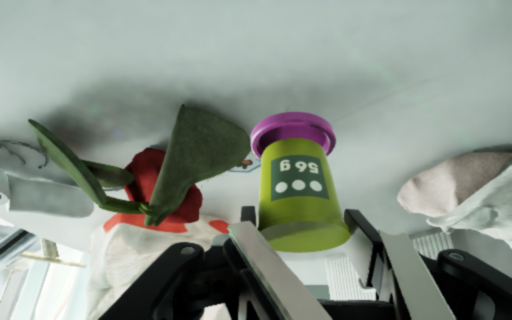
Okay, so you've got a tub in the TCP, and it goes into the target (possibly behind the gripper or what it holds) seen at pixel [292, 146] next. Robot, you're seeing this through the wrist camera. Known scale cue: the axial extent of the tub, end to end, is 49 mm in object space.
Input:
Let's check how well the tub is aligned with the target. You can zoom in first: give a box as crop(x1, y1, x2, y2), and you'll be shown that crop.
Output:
crop(180, 70, 370, 260)
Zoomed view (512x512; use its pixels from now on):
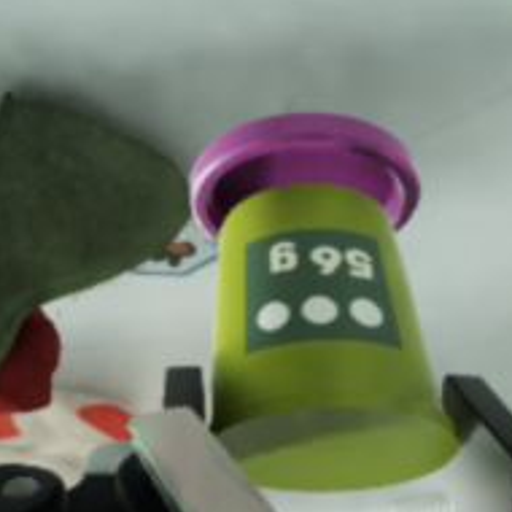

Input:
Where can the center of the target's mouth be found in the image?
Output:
(304, 207)

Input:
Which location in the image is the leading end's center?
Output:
(304, 232)

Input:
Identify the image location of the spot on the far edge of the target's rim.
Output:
(306, 255)

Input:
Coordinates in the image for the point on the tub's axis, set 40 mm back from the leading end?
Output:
(315, 407)

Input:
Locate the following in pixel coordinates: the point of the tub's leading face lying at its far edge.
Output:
(306, 275)

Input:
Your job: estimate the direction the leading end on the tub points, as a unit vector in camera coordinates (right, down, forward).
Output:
[0.01, -0.84, 0.54]

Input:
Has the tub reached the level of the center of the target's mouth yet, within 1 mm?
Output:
No

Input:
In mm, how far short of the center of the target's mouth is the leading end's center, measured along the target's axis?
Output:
6.2 mm

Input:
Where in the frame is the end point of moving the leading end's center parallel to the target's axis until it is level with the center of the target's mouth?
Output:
(304, 207)

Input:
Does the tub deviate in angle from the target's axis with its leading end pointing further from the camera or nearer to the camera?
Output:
Further

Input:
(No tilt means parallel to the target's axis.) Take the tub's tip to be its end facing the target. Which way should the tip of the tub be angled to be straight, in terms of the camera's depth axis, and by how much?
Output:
Toward the camera, 2.1°

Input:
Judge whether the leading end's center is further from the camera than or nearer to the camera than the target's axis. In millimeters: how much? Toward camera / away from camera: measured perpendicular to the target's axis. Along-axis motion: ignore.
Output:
Further, 0.3 mm

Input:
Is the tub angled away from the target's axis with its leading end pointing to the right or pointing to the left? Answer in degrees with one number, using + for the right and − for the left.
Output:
-1.1

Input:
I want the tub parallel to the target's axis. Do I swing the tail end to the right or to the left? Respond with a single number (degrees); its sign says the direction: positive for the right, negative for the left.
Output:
-1.1
